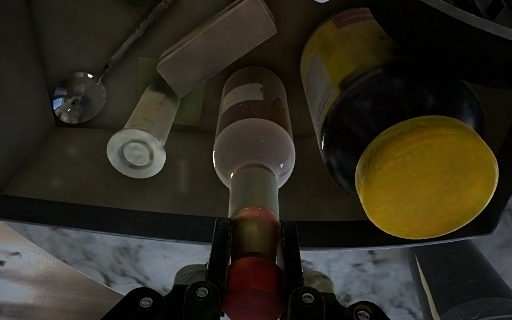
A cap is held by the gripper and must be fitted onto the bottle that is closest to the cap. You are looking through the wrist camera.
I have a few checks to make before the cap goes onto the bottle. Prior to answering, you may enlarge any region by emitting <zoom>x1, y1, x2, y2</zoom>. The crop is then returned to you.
<zoom>200, 220, 300, 320</zoom>
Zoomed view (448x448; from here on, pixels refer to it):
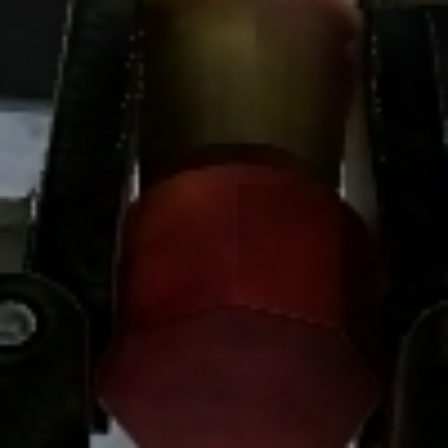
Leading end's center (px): [242, 254]
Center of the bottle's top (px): [239, 213]
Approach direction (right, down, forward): [0.00, -0.54, 0.84]
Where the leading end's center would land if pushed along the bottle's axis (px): [242, 212]

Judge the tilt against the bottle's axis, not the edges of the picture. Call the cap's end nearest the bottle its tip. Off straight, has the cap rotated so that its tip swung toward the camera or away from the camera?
Toward the camera

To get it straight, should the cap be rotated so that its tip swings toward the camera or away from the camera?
Away from the camera

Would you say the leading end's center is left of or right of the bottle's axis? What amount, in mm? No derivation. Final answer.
Right, 0.3 mm

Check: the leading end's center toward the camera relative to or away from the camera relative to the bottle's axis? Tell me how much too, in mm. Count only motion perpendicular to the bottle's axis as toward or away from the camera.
Toward, 0.1 mm

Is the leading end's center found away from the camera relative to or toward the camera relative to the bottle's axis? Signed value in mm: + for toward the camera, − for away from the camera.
0.1
